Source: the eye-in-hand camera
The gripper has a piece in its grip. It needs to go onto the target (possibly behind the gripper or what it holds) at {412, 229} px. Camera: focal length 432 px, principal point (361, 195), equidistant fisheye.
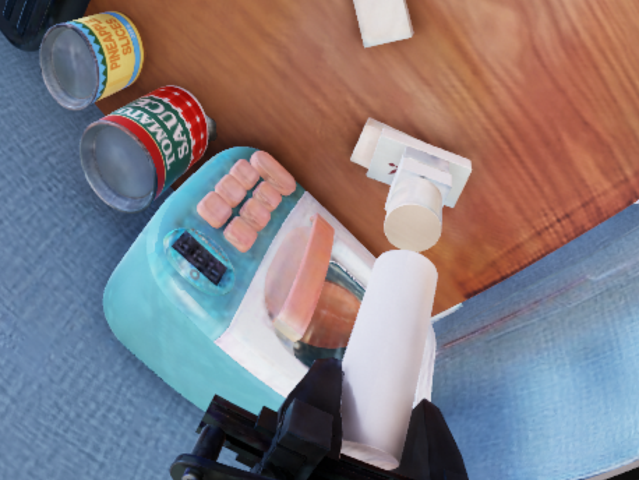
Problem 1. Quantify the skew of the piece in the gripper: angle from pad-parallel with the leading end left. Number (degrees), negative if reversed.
1
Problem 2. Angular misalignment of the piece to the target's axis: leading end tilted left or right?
right
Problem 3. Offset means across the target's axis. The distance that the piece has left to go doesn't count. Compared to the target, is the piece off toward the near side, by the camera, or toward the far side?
Toward the far side, 5 mm.
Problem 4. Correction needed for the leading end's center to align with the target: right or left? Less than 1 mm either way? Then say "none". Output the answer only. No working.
none
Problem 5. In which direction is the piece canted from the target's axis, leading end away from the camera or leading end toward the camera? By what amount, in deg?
toward, 9°
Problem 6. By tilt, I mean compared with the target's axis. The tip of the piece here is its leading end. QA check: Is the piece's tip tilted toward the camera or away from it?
The tip is tilted 9° toward the camera.
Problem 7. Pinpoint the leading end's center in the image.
(405, 272)
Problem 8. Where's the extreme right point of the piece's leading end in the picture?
(437, 278)
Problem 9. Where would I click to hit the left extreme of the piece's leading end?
(374, 266)
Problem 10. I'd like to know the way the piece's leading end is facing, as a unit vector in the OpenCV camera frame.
[0.25, -0.60, 0.76]
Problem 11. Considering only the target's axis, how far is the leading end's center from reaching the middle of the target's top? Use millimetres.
30 mm
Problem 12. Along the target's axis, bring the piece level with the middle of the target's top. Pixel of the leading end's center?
(411, 236)
